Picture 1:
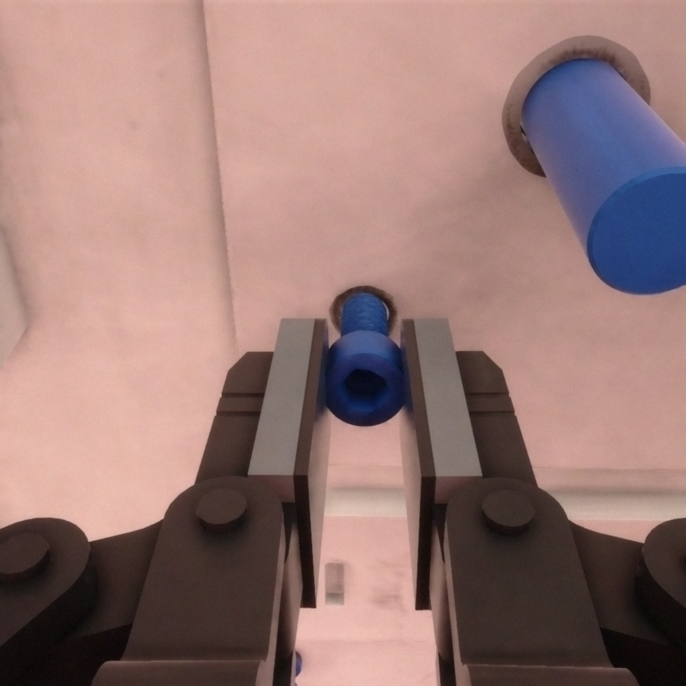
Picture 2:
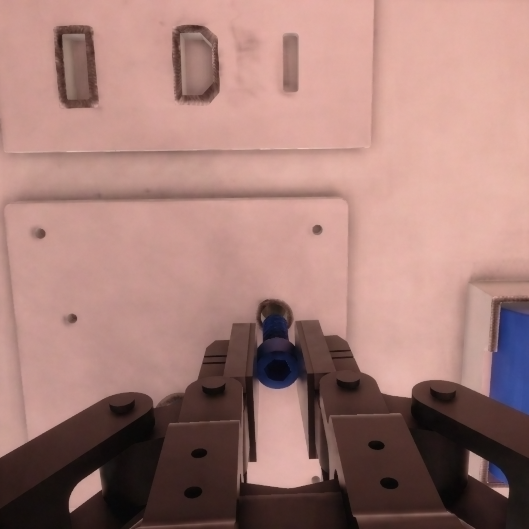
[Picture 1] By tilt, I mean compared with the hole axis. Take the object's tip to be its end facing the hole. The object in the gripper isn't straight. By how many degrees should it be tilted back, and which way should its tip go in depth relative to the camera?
10°, tip toward the camera
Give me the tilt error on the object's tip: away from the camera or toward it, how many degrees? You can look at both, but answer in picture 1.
Away from the camera, 10°
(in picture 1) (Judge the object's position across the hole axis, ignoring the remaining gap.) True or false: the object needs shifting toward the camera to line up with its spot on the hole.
False
